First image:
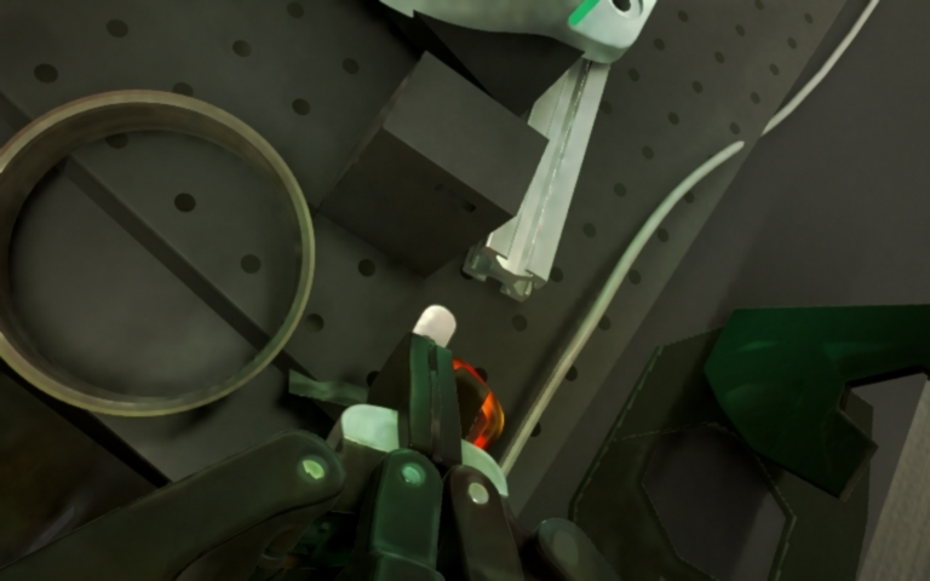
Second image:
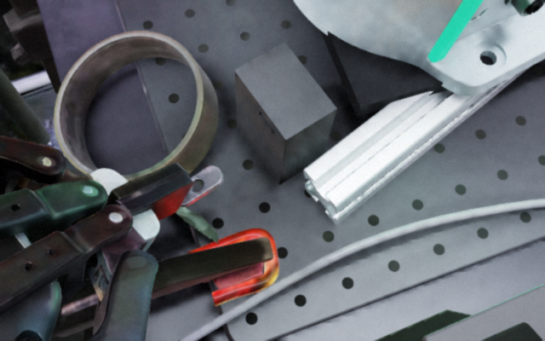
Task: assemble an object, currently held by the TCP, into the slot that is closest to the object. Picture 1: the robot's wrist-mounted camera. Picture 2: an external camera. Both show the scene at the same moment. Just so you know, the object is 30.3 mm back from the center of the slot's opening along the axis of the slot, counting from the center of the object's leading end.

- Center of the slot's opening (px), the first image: x=455, y=198
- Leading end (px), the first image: x=445, y=308
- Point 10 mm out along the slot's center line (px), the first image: x=441, y=227
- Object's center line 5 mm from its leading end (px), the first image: x=435, y=325
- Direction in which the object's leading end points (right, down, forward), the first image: [0.47, -0.83, 0.30]
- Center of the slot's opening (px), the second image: x=266, y=122
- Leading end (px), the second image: x=221, y=171
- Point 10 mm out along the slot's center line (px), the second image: x=248, y=133
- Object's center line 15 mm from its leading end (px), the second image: x=191, y=189
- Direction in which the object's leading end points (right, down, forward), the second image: [0.84, -0.54, 0.06]
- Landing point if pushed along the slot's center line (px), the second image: x=278, y=136
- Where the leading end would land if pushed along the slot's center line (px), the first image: x=488, y=214
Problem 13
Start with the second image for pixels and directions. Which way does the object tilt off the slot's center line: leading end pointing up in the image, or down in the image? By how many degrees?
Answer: Up, 1 degree
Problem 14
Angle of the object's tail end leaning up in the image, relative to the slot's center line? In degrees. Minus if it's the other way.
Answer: -1
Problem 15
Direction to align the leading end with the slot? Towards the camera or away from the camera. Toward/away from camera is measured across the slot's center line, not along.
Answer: Away
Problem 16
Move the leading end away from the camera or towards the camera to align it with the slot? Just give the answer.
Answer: Away
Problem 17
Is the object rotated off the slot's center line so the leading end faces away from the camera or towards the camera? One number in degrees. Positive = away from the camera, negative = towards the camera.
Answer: -10
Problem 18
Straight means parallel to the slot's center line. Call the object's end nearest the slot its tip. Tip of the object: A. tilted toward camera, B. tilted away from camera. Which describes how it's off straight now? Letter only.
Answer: A
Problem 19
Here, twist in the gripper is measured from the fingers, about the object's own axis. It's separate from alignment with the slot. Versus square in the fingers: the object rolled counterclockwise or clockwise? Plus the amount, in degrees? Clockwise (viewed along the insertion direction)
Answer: Counterclockwise, 8 degrees
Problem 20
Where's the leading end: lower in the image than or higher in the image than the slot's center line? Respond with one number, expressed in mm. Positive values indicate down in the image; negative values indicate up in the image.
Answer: 8.0
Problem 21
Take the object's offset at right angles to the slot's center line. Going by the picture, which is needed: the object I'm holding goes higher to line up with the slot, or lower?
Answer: higher
